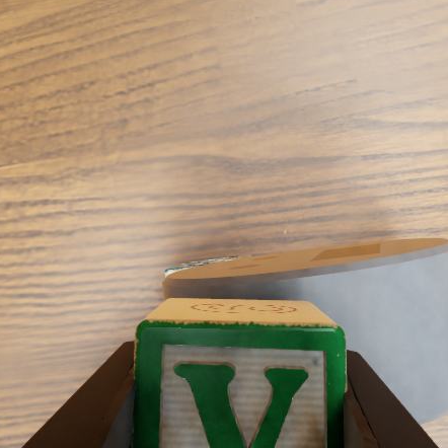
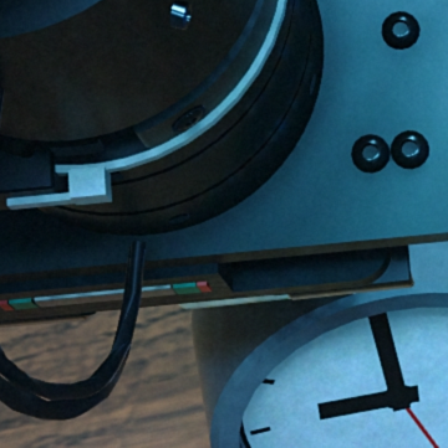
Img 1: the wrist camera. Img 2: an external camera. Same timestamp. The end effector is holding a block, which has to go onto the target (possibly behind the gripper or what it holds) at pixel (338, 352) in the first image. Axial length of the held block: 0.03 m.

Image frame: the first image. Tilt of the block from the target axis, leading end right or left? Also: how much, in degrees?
1° left
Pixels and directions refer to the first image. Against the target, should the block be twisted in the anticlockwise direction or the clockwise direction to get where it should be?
anticlockwise
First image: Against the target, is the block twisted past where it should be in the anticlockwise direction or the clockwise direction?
clockwise
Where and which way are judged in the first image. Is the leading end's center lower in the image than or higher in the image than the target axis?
lower
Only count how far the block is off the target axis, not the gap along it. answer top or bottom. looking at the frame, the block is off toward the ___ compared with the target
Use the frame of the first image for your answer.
bottom
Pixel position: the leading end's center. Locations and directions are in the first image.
[237, 379]
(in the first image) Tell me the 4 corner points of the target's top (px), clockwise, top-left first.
[280, 275], [368, 263], [398, 434], [307, 445]
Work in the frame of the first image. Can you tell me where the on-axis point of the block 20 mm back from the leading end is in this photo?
[238, 411]
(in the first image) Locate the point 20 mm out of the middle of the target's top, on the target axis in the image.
[360, 381]
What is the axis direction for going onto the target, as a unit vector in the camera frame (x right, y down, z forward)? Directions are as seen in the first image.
[0.06, 0.13, 0.99]
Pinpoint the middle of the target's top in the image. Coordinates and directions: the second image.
[362, 232]
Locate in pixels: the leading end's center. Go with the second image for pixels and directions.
[257, 247]
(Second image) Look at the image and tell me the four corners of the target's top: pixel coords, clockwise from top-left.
[304, 184], [391, 164], [421, 282], [331, 302]
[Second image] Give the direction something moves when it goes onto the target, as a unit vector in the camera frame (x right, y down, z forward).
[0.15, 0.69, 0.71]
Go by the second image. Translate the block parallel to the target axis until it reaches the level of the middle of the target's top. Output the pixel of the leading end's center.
[261, 261]
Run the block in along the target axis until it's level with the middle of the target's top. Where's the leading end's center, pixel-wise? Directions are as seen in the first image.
[237, 373]
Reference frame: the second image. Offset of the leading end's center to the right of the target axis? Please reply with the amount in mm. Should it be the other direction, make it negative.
-20
